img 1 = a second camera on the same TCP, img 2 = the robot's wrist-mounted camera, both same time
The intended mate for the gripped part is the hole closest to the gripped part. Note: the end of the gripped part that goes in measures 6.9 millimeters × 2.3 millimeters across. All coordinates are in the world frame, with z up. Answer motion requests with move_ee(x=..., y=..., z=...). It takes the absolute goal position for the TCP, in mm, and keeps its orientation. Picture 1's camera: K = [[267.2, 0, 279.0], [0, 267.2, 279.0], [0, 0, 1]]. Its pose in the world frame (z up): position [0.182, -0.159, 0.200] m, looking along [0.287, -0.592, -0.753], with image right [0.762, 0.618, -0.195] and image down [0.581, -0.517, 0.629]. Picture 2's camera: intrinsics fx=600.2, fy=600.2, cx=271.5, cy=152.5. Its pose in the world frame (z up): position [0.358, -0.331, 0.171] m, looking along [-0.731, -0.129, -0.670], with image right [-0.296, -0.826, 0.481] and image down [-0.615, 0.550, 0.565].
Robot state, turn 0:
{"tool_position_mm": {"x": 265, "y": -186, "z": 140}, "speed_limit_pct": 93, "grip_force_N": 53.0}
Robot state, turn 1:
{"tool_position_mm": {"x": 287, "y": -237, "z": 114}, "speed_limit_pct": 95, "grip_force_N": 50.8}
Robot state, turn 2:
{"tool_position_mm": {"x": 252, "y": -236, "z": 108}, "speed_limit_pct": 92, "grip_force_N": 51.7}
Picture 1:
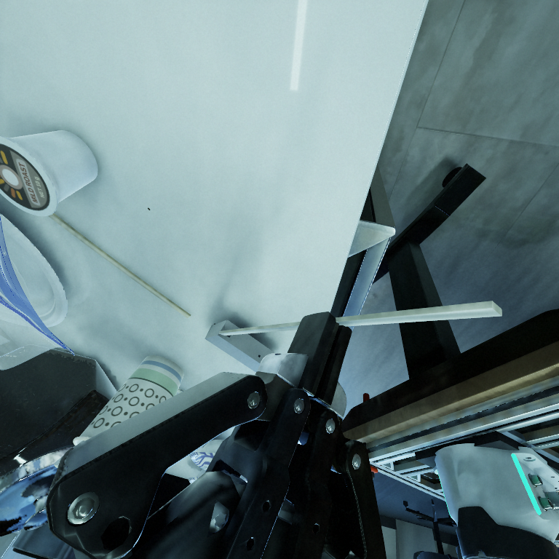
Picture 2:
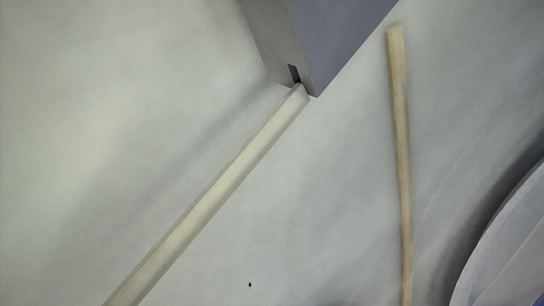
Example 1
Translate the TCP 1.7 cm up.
move_ee(x=252, y=-236, z=125)
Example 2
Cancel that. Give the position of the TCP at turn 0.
{"x": 265, "y": -186, "z": 140}
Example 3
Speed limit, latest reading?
92%
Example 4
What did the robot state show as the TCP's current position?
{"x": 252, "y": -236, "z": 108}
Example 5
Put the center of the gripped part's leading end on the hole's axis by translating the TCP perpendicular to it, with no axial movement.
move_ee(x=257, y=-235, z=106)
